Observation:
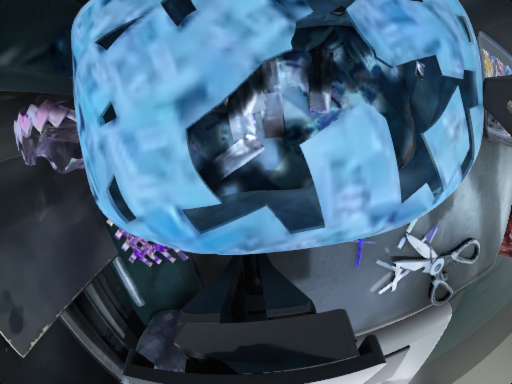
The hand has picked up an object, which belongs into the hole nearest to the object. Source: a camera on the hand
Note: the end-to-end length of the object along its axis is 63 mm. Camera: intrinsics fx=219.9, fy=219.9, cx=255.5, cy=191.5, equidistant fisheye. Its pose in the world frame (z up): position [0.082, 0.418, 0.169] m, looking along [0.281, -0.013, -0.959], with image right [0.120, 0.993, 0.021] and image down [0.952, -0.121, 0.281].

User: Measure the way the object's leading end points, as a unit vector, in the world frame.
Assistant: [0.94, -0.01, 0.35]

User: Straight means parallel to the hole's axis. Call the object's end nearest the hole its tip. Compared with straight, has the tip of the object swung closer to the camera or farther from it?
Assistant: closer

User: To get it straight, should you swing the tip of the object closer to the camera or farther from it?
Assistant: farther

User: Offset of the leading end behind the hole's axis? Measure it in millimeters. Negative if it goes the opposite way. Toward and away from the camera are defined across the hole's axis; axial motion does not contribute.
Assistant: 10

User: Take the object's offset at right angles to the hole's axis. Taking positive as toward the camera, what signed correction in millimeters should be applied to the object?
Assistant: +10 mm

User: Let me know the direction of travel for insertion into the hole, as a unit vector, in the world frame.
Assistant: [1.00, 0.00, 0.00]

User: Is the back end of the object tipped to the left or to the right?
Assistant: right

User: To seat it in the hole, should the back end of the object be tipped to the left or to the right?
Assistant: left

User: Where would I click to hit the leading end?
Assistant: (256, 295)

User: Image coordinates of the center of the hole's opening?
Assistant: (258, 312)

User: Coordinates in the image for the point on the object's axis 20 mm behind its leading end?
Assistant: (253, 270)

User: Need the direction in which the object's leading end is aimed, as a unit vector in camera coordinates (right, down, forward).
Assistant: [0.11, 0.99, -0.07]

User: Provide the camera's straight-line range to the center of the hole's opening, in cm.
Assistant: 16.9 cm

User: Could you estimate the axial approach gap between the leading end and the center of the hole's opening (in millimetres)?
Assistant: 9

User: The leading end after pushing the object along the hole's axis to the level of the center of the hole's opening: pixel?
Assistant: (257, 302)

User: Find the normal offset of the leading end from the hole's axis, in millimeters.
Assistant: 10
